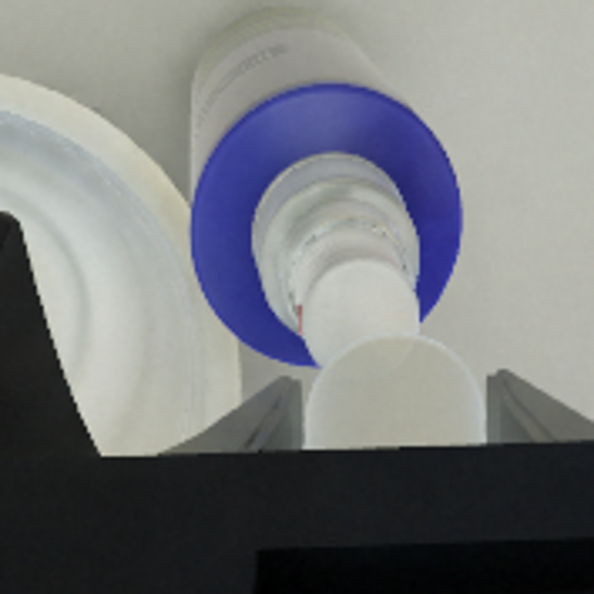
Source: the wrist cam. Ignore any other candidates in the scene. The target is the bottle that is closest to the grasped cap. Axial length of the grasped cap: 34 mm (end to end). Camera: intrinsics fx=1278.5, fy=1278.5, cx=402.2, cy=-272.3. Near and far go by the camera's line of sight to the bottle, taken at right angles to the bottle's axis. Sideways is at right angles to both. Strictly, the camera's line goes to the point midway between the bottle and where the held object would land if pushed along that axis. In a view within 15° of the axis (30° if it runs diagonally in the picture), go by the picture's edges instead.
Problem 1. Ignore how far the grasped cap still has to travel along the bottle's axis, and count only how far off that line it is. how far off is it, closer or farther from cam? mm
farther, 2.1 mm

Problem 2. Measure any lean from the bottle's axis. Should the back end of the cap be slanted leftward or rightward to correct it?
It should be slanted rightward.
